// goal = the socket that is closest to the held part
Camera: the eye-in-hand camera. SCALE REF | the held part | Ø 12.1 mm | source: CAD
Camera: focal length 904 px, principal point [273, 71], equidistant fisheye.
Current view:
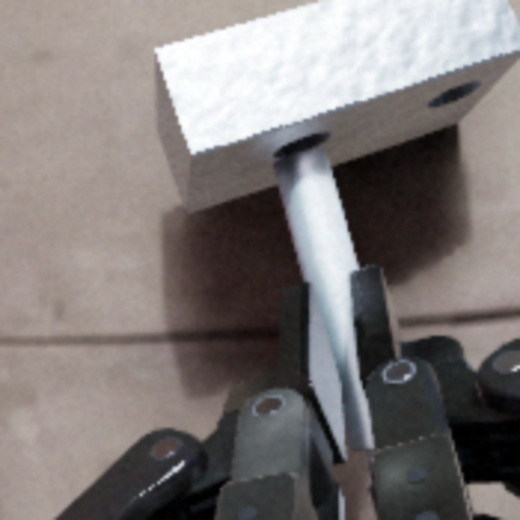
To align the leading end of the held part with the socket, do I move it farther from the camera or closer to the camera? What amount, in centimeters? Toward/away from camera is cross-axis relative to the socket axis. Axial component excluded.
Unclear from this view: probably between 0.60 cm closer and 0.70 cm farther. A closer look or another angle would help.

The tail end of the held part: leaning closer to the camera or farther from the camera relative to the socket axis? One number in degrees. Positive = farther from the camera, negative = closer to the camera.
1.9

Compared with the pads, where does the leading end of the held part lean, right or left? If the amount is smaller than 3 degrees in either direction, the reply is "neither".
neither

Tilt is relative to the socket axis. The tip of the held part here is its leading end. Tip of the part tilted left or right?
Right

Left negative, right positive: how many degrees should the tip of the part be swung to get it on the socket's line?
-5.7°

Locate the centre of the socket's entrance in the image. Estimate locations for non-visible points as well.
[302, 145]

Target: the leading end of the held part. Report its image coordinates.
[298, 156]

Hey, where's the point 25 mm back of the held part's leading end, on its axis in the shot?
[328, 264]

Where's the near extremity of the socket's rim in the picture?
[299, 138]

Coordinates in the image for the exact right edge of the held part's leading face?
[325, 149]

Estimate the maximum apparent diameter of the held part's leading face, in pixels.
55

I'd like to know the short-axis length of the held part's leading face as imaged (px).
10

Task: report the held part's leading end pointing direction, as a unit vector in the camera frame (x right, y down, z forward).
[-0.25, -0.93, 0.28]

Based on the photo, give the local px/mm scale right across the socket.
4.5

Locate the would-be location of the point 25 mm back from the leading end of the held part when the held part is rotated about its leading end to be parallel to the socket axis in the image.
[339, 260]

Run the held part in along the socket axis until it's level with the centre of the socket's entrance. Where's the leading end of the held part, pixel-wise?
[295, 148]

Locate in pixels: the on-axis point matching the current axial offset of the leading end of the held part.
[305, 153]
